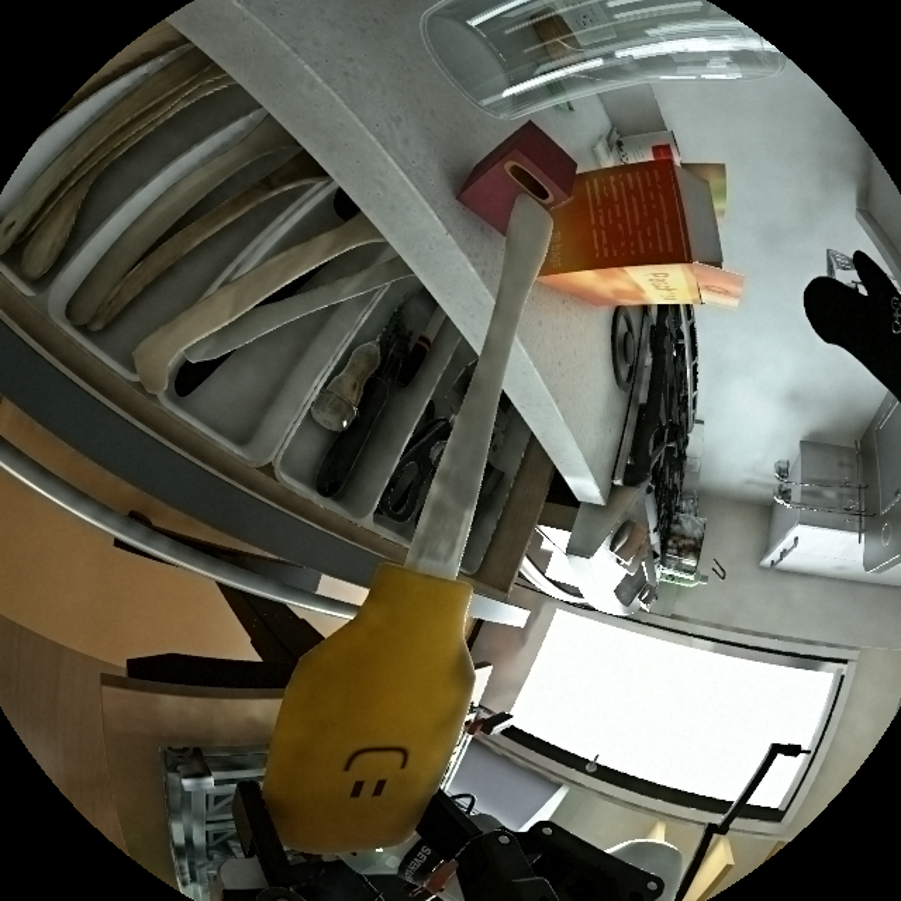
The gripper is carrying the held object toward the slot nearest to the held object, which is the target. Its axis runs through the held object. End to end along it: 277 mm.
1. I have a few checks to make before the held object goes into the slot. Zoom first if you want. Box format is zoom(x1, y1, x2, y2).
zoom(420, 120, 620, 320)
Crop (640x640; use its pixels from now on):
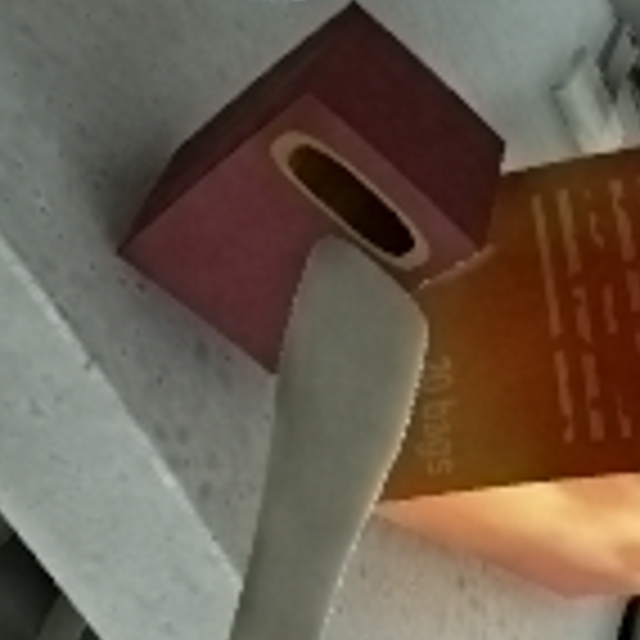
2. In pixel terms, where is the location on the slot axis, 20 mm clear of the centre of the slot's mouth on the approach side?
(325, 271)
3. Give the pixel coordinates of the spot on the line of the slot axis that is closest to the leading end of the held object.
(341, 230)
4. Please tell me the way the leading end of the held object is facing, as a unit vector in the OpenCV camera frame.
[0.28, -0.92, 0.26]
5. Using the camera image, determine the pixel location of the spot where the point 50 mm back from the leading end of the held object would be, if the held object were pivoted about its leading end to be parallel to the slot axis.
(300, 505)
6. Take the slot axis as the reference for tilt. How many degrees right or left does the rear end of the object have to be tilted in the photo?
1.6° left.
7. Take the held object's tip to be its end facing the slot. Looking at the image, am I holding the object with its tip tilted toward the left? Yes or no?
Yes
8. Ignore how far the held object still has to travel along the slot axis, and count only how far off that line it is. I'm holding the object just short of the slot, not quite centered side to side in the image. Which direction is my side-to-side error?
Rightward.
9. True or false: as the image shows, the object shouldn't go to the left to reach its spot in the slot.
False
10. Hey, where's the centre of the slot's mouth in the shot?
(352, 201)
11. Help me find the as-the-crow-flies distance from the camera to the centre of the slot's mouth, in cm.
18.5 cm
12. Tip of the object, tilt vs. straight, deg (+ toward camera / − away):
-3.5°
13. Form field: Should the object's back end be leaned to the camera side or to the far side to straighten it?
The back end should be leaned 3.5° to the far side.
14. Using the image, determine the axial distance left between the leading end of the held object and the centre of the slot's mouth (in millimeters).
8.9 mm
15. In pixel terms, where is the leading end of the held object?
(374, 279)
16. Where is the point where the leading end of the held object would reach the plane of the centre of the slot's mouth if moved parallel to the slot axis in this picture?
(384, 248)
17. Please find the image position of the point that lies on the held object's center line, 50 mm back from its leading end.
(317, 494)
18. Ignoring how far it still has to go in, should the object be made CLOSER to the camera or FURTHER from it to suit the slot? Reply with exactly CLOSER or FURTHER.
CLOSER
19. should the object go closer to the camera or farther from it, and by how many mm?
closer to the camera, 6.8 mm
